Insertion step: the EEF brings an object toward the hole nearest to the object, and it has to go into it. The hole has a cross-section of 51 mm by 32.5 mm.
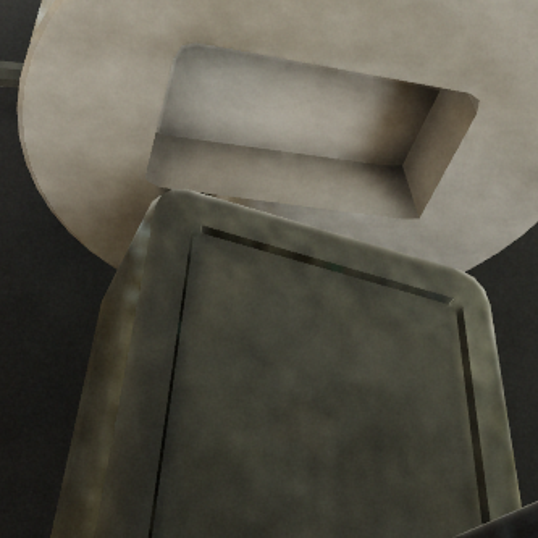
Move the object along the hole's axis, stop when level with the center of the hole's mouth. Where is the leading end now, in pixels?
(275, 168)
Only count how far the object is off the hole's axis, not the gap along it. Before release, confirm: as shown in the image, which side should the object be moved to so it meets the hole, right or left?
Right
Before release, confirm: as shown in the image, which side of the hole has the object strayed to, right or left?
Left
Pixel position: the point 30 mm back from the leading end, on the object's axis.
(282, 494)
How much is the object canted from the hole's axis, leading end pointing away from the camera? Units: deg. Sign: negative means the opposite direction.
-8
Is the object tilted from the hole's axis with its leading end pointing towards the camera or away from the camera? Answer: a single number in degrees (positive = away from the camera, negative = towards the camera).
-8
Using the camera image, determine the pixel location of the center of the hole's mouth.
(307, 139)
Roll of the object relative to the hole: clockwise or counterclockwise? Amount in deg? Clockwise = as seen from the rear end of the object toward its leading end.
Clockwise, 6°
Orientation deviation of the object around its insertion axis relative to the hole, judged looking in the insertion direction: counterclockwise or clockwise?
clockwise
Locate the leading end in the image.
(288, 272)
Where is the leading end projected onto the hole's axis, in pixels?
(326, 242)
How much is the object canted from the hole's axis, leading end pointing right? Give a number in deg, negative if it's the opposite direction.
+8
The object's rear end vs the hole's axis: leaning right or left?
Left
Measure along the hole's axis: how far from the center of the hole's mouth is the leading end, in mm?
21.6 mm
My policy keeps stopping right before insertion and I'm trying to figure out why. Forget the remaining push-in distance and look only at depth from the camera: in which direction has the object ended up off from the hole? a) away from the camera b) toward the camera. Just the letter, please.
a
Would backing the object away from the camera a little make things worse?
Yes
